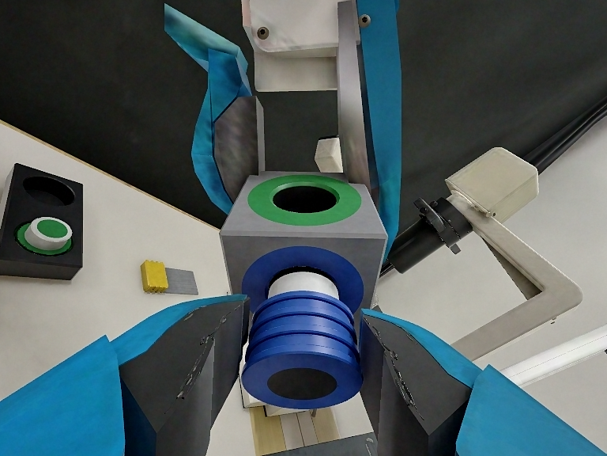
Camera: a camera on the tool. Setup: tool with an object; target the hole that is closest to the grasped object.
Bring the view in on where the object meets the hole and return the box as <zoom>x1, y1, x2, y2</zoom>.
<zoom>150, 220, 360, 430</zoom>
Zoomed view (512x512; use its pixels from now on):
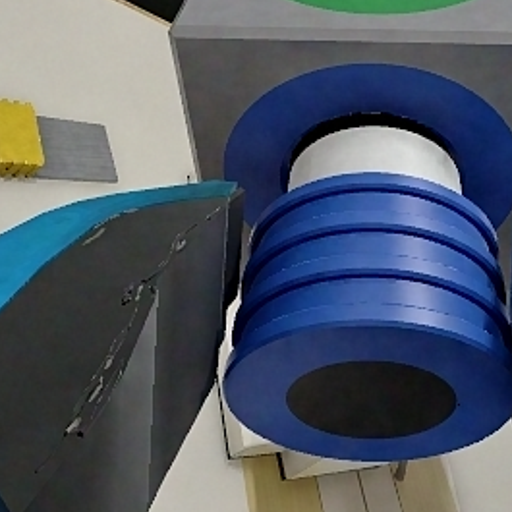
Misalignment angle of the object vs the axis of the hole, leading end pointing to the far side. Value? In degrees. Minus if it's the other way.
-3
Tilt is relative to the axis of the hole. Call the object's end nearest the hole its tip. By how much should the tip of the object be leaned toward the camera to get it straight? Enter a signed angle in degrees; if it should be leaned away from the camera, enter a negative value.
-3°
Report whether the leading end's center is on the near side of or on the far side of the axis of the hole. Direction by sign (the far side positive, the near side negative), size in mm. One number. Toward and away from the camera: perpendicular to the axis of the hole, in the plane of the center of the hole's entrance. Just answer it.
-3
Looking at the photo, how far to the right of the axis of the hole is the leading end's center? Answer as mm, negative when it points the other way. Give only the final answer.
1
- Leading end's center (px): [374, 182]
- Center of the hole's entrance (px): [372, 181]
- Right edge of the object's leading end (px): [459, 184]
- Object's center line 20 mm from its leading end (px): [373, 279]
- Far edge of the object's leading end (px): [373, 234]
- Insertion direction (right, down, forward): [0.02, -0.55, 0.84]
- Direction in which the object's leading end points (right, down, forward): [0.01, -0.59, 0.81]
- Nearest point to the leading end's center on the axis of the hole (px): [371, 192]
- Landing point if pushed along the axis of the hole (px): [374, 172]
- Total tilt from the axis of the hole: 3 degrees
